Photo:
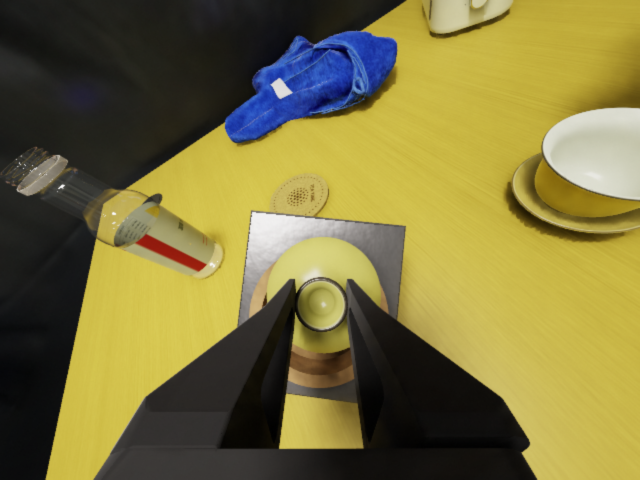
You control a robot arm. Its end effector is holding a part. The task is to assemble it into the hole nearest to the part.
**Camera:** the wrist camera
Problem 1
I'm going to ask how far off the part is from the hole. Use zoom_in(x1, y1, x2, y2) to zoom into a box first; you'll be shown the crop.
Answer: zoom_in(150, 140, 470, 460)
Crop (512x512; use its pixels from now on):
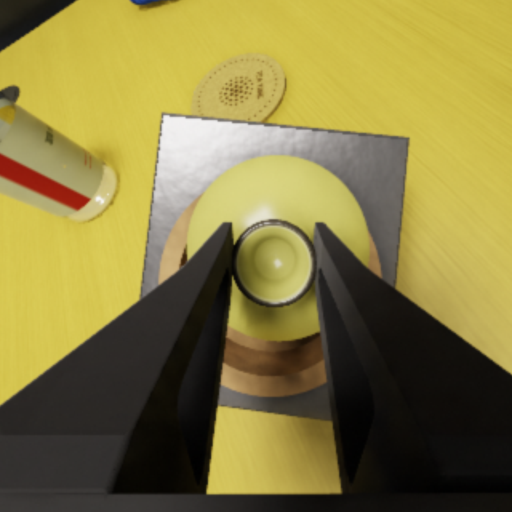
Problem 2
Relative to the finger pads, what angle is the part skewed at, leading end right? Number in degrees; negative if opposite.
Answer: 3
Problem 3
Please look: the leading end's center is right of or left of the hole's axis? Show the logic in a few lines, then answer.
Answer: Leading end at (277, 245), hole at (268, 282)
Gap along the axis ≈ 1.4 mm
Pushed straight in, it lands at (277, 244)
Its miss has a component of 8.2 px right
Scale that way ≈ 2.36 px/mm
Offset = 8.2 / 2.36 = 3.5 mm
=> right
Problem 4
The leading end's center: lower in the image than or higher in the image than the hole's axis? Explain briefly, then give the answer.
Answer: Leading end at (277, 245), hole at (268, 282)
Gap along the axis ≈ 1.4 mm
Pushed straight in, it lands at (277, 244)
Its miss has a component of 37.5 px up in the image
Scale that way ≈ 2.39 px/mm
Offset = 37.5 / 2.39 = 15.7 mm
=> higher
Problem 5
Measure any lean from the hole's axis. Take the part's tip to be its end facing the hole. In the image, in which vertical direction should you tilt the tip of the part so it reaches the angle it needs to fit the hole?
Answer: Up
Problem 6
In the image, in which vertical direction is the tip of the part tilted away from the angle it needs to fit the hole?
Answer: Down
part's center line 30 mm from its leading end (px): (274, 261)
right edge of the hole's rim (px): (361, 283)
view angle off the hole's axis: 18°
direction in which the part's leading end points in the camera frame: [0.05, 0.07, 1.00]
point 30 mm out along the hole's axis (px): (264, 310)
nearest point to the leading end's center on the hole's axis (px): (268, 283)
